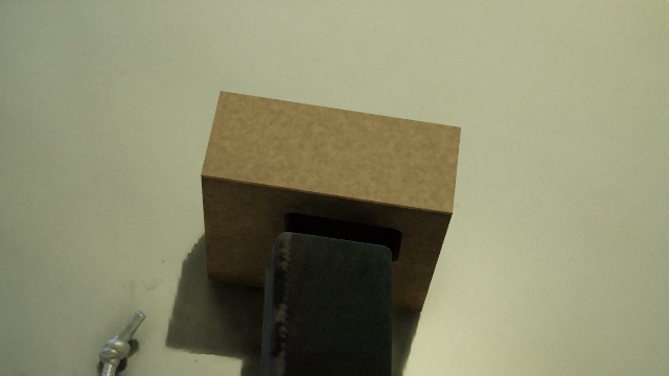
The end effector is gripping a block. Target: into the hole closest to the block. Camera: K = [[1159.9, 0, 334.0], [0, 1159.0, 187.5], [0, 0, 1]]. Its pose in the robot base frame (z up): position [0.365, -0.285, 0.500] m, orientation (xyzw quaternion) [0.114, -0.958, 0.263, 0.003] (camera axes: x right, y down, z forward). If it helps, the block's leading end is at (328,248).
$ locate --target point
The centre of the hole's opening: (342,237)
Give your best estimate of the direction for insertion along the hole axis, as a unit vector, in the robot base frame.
[0.08, -1.00, 0.00]

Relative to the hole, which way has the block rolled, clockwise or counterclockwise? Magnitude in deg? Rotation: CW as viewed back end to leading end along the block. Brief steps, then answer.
Across its leading end, its midline runs from (274,241) to (381,255)
Matched to the hole, that would run from (273,245) to (383,251)
So it's rolled about 11° clockwise
=> 11° clockwise

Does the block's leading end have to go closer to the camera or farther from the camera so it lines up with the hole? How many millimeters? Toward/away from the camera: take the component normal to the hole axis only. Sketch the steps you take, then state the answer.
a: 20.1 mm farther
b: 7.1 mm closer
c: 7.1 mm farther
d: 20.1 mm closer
Leading end at (328,248), hole at (342,237)
Gap along the axis ≈ 9.8 mm
Pushed straight in, it lands at (331,228)
Its miss has a component of 8.0 px closer to the camera
Scale that way ≈ 1.12 px/mm
Offset = 8.0 / 1.12 = 7.1 mm
=> c

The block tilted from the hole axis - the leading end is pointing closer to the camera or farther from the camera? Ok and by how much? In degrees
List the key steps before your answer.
If it were straight, the block would be seen about 63° from end-on
It's seen about 67° from end-on
Its back end leans 67 - 63 = 4° farther from the camera, so its leading end points closer to the camera
=> 4° closer

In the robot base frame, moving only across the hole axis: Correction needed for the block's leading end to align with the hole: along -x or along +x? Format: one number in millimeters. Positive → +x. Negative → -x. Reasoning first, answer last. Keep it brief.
Move right ≈ 5.0 mm, along [-1.00, -0.08, -0.01]
Move farther from the camera ≈ 7.2 mm, along [0.01, 0.00, -1.00]
x: 5.0 × -1.0 + 7.2 × 0.01 = -4.9 mm
=> -4.9

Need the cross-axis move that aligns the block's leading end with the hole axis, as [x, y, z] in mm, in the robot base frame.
[-5.0, -0.4, -7.2]

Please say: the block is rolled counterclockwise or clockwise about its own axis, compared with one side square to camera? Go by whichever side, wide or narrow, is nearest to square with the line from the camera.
Clockwise
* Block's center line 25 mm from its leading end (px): (326,304)
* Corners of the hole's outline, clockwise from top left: (284,211), (405,229), (397,263), (282,245)
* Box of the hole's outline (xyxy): [282, 211, 405, 263]
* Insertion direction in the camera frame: [0.14, -0.85, 0.51]
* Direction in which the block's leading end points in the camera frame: [0.02, -0.90, 0.44]
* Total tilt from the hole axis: 8°
